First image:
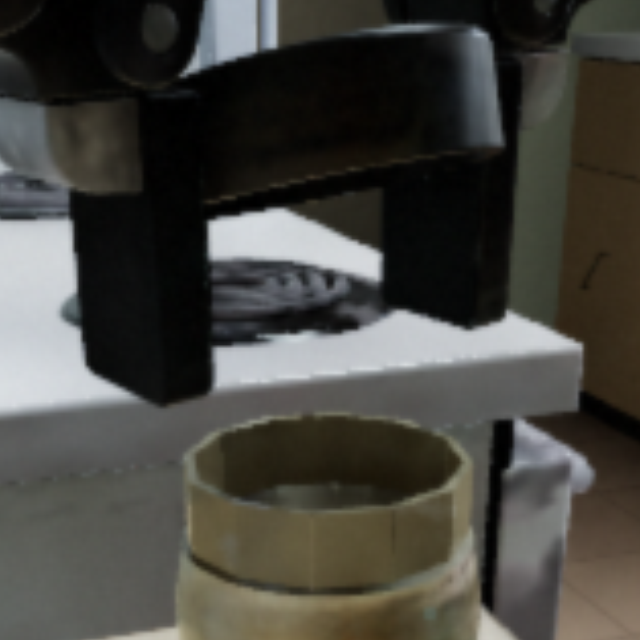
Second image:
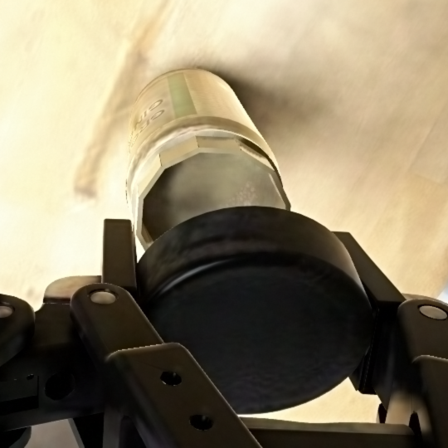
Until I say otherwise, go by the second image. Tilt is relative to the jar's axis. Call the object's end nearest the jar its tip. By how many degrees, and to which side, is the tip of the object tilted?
5° to the right

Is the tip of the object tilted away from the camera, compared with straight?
No

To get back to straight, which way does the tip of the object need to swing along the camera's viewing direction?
Away from the camera

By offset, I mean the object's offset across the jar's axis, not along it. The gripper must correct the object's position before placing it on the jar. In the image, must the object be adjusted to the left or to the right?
To the left
